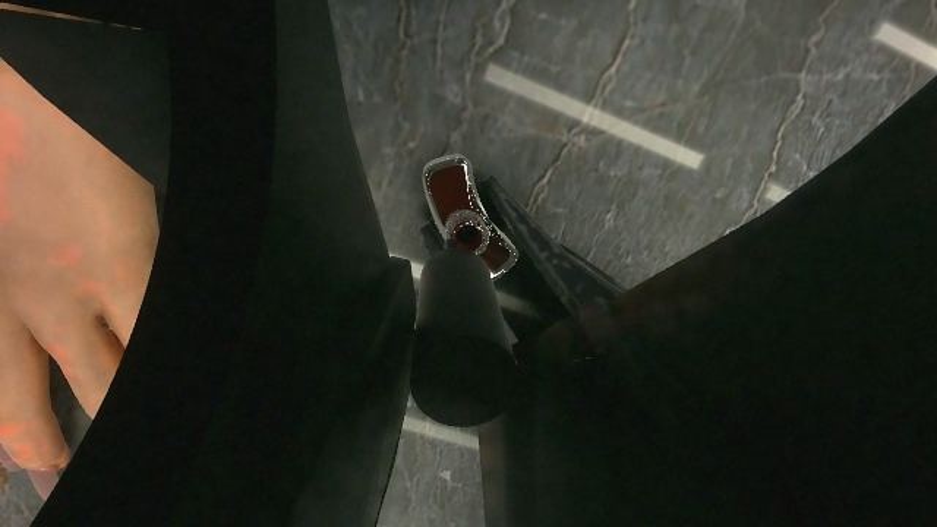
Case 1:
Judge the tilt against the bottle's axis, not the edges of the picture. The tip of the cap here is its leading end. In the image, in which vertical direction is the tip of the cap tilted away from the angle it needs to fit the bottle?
Up
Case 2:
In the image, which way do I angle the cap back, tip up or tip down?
Tip down
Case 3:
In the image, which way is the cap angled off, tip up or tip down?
Tip up
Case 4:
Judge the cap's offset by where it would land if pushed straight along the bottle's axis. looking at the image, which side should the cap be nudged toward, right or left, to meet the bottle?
right
